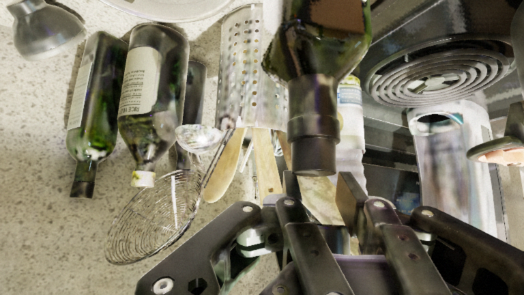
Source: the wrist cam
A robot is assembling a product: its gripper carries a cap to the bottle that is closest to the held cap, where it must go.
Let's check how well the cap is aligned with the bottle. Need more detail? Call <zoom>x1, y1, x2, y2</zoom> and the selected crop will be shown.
<zoom>270, 150, 370, 250</zoom>
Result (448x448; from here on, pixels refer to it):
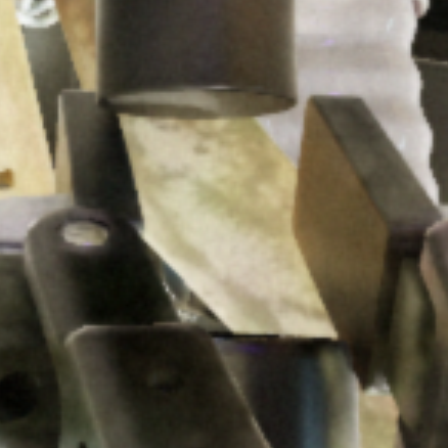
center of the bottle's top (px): [196, 106]
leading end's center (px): [225, 334]
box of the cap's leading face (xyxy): [102, 329, 354, 341]
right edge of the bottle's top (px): [300, 106]
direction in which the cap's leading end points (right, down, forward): [0.03, -0.97, 0.24]
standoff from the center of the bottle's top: 27.2 mm
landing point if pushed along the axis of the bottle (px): [220, 111]
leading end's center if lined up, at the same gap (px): [200, 334]
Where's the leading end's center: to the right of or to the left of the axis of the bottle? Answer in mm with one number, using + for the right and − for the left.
+3.0
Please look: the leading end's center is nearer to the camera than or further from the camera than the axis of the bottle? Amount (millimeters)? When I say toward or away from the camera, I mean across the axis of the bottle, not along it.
Unclear from this view: somewhere between 4.0 mm nearer and 6.0 mm further. I'd look again from closer, or from another side.
